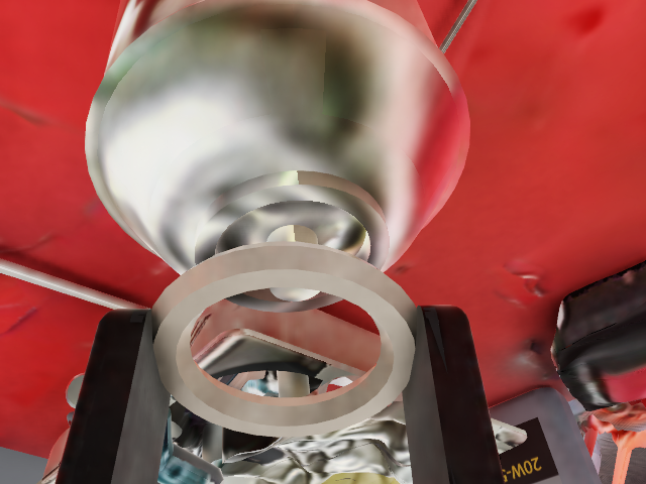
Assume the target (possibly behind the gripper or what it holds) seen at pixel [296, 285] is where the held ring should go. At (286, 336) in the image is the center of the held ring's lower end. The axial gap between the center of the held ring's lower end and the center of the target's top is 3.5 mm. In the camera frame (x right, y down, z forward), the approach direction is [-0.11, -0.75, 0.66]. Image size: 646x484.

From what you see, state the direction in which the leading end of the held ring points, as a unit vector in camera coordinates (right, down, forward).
[-0.02, -0.64, 0.77]
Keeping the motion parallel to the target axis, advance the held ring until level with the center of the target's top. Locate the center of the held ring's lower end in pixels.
(284, 317)
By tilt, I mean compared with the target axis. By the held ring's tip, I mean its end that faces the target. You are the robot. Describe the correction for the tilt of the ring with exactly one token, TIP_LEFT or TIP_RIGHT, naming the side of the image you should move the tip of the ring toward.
TIP_LEFT
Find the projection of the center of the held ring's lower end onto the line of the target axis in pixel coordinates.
(298, 304)
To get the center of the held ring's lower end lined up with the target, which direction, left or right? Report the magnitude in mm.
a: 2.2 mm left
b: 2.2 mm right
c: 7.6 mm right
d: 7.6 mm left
b
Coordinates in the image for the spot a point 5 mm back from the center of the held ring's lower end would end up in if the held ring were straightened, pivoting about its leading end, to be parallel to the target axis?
(289, 364)
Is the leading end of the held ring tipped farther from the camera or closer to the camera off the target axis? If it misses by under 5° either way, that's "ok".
farther
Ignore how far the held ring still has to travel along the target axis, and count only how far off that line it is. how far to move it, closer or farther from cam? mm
closer, 7.9 mm
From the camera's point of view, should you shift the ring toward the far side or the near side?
The near side
